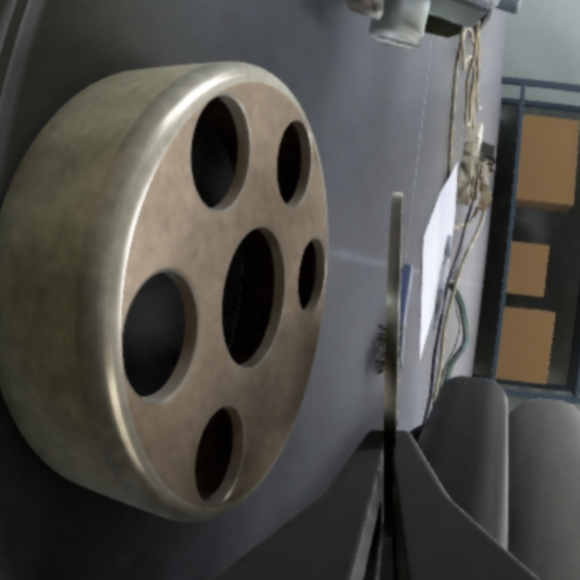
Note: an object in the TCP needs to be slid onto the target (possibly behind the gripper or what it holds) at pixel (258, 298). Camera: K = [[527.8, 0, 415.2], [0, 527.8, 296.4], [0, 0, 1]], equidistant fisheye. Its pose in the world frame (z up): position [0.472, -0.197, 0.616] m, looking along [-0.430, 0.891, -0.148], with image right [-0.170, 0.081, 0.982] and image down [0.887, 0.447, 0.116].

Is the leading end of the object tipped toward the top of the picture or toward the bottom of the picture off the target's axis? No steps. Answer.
down

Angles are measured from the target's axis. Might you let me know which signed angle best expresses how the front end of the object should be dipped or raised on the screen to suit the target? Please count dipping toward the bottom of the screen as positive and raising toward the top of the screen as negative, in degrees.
-6°

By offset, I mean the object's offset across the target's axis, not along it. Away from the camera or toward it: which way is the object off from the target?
away

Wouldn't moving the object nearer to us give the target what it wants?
Yes

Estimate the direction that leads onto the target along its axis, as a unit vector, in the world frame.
[0.00, 0.00, -1.00]

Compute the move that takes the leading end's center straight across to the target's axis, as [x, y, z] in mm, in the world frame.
[-0.1, -33.1, 0.0]

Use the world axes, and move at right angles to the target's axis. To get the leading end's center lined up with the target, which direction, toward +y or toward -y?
-y

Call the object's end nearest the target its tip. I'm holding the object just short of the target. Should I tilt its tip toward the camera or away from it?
Away from the camera.

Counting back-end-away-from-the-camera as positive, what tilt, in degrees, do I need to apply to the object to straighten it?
-10 degrees

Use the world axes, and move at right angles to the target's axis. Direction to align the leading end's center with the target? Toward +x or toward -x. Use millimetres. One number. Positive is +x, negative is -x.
-0.1

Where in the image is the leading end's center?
x=389, y=364

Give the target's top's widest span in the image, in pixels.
451

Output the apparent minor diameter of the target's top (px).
216

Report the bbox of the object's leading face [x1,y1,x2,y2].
[383, 192, 394, 536]

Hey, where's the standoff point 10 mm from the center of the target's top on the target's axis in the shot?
x=298, y=303

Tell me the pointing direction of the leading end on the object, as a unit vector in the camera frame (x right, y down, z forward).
[-1.00, -0.02, -0.03]

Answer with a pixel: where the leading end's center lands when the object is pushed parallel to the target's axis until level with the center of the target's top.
x=298, y=351

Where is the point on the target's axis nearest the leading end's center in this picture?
x=369, y=312
